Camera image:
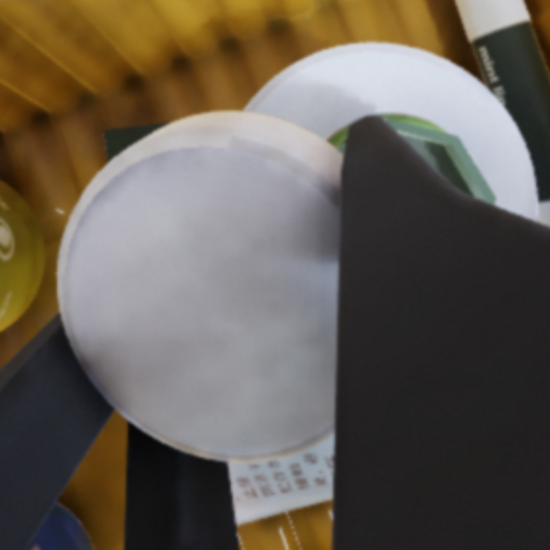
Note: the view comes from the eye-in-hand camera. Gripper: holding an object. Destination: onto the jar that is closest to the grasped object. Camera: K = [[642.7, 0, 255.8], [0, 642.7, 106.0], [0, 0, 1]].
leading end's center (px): (239, 263)
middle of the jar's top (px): (403, 210)
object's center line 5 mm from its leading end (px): (227, 283)
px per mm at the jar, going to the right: 7.0
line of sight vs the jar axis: 9 degrees
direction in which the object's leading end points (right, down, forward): [0.22, -0.15, 0.97]
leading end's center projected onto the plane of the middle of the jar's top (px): (261, 231)
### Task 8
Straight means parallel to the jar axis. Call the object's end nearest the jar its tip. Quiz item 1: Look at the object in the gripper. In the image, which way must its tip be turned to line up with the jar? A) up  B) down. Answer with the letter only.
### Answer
B
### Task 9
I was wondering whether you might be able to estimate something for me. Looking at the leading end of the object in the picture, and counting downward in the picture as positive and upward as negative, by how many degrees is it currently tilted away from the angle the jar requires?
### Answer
-13°
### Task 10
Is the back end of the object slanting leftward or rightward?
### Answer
It slants leftward.
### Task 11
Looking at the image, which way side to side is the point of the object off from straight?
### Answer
Right
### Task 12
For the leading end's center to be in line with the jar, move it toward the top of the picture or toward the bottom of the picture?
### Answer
up
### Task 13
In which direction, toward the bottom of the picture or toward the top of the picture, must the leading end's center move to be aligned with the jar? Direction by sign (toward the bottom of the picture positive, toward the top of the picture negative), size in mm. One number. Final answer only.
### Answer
-3.2
